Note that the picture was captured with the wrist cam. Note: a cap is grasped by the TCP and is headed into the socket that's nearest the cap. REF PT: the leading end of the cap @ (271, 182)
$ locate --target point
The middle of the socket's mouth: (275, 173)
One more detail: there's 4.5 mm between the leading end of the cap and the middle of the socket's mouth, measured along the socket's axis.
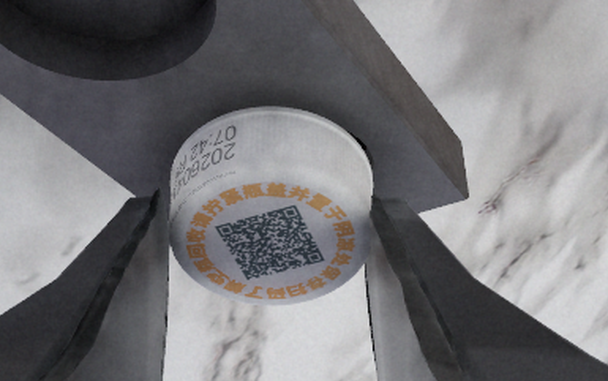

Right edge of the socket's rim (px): (374, 173)
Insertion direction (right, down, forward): [0.00, -0.79, 0.61]
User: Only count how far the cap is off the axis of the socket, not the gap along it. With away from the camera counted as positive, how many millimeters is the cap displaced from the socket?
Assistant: -4.1 mm
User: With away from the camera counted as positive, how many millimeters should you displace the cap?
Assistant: 4.1 mm
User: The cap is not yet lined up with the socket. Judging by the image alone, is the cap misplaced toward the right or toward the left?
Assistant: Toward the left
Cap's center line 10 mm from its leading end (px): (270, 230)
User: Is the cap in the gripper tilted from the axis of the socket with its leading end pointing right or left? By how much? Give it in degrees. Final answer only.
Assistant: 0°
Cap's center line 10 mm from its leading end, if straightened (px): (271, 240)
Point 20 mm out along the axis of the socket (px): (275, 287)
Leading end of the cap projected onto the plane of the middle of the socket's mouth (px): (271, 158)
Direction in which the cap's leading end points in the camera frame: [0.01, -0.63, 0.78]
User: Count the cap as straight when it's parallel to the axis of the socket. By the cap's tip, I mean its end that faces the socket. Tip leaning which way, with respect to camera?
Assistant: Away from the camera.
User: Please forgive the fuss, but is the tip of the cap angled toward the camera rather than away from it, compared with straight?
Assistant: No
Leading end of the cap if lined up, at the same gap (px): (275, 197)
